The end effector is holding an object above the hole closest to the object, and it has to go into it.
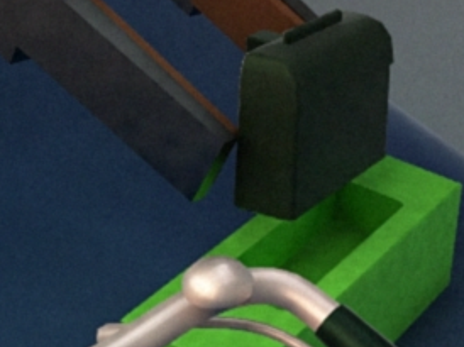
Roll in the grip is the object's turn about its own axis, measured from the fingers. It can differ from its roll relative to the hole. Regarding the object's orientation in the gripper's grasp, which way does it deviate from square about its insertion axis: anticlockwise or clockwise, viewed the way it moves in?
Anticlockwise
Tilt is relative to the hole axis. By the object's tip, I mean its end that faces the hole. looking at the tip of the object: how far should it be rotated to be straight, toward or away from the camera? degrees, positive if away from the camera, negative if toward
+10°
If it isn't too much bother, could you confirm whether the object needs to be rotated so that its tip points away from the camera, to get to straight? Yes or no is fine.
Yes
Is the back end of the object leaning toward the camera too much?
No
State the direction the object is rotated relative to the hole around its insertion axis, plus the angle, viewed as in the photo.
counterclockwise, 5°
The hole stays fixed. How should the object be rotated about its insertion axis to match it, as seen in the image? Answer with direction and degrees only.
clockwise 5 degrees
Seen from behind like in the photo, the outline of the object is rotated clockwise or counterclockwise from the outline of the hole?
counterclockwise
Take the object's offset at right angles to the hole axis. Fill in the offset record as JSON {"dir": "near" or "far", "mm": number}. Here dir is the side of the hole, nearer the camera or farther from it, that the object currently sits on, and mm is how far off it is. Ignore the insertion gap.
{"dir": "far", "mm": 4.3}
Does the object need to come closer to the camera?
Yes.
